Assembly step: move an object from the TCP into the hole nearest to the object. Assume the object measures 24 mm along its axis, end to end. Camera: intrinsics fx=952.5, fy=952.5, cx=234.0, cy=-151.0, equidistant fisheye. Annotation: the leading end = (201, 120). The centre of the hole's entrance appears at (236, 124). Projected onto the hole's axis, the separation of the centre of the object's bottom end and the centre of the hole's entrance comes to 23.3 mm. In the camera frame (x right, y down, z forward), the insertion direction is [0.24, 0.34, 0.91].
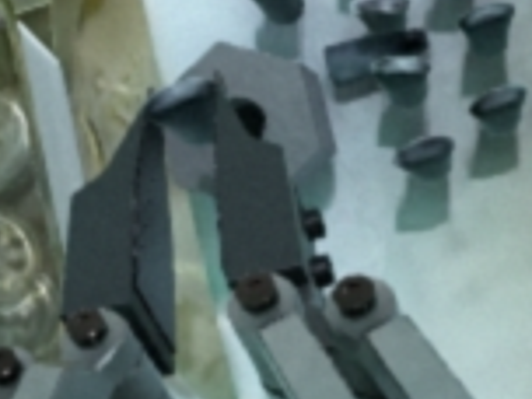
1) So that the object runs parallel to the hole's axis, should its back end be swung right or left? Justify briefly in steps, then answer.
Leading end at (201, 120)
20 mm back along its center line: (179, 101)
If it were straight, that would be at (171, 112)
The difference has a component of 8.4 px right
At about 5.17 px/mm, that's 8.4 / 5.17 = 1.6 mm
Its back end leans asin(1.6 / 20) = 5° that way, so its leading end points left
So: Left
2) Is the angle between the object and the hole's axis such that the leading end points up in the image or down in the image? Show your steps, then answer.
Leading end at (201, 120)
20 mm back along its center line: (179, 101)
If it were straight, that would be at (171, 112)
The difference has a component of 10.8 px up in the image
At about 5.34 px/mm, that's 10.8 / 5.34 = 2.0 mm
Its back end leans asin(2.0 / 20) = 6° that way, so its leading end points down in the image
So: Down
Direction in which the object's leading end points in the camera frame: [0.16, 0.44, 0.88]
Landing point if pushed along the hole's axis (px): (229, 128)
